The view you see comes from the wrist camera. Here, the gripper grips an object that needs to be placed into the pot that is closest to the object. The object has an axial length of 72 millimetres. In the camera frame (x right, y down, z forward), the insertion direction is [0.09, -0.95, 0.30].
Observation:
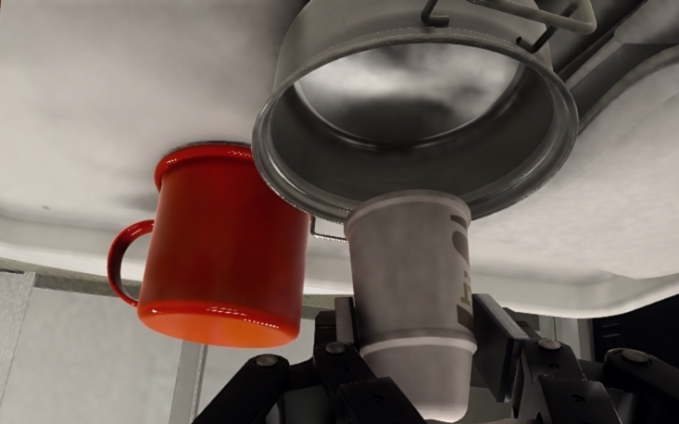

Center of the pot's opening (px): [401, 164]
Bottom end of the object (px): [405, 223]
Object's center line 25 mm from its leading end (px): [410, 285]
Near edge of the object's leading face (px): [406, 189]
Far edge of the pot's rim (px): [400, 229]
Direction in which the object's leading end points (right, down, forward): [0.01, -0.94, 0.34]
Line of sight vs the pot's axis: 56°
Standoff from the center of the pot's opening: 8 mm
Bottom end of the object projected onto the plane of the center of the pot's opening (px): [405, 203]
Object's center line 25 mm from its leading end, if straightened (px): [403, 286]
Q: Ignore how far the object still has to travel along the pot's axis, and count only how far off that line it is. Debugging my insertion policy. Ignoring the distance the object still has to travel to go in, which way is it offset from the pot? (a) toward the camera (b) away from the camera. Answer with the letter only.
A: b
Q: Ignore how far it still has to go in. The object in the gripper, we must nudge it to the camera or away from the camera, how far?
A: To the camera, 25 mm.
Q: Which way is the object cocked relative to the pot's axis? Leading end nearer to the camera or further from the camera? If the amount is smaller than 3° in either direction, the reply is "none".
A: none
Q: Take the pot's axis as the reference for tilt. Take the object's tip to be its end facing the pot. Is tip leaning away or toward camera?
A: away
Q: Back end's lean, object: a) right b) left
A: a
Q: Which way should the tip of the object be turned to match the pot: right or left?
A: Right
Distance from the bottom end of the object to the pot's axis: 26 mm
